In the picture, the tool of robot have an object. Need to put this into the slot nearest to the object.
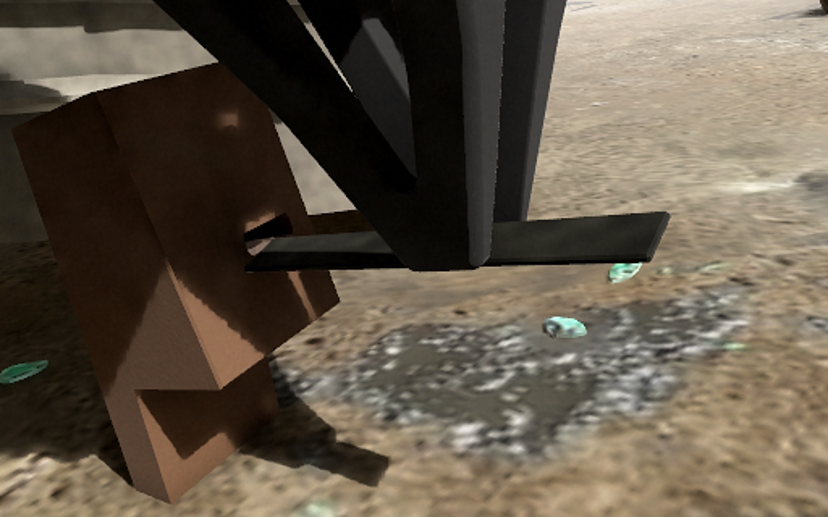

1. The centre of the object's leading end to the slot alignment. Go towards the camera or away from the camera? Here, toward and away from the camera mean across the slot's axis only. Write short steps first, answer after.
Leading end at (260,254), slot at (269,233)
Gap along the axis ≈ 1.3 mm
Pushed straight in, it lands at (255,255)
Its miss has a component of 17.0 px towards the camera
Scale that way ≈ 3.53 px/mm
Offset = 17.0 / 3.53 = 4.8 mm
Answer: away
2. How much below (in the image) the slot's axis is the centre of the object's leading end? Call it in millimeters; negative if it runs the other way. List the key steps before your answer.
Leading end at (260,254), slot at (269,233)
Gap along the axis ≈ 1.3 mm
Pushed straight in, it lands at (255,255)
Its miss has a component of 19.5 px down in the image
Scale that way ≈ 4.65 px/mm
Offset = 19.5 / 4.65 = 4.2 mm
Answer: 4.2
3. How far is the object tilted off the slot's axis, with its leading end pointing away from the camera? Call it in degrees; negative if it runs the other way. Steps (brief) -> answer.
Leading end at (260,254)
50 mm back along its center line: (452,245)
If it were straight, that would be at (457,223)
The difference has a component of 8.0 px towards the camera
At about 3.22 px/mm, that's 8.0 / 3.22 = 2.5 mm
Its back end leans asin(2.5 / 50) = 3° that way, so its leading end points away from the camera
Answer: 3
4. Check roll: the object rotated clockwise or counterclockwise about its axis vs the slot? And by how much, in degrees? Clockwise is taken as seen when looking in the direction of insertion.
counterclockwise, 14°
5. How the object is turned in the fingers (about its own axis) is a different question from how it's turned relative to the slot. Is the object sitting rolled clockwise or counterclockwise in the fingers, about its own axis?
counterclockwise
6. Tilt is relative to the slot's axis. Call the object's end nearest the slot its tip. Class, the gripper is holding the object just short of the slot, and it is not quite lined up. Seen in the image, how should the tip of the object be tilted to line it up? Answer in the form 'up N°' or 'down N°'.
down 4°
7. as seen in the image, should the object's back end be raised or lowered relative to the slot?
it should be raised.
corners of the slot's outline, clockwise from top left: (241,234), (286,211), (294,232), (250,256)
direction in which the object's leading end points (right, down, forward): [-0.78, 0.03, 0.63]
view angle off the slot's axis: 43°
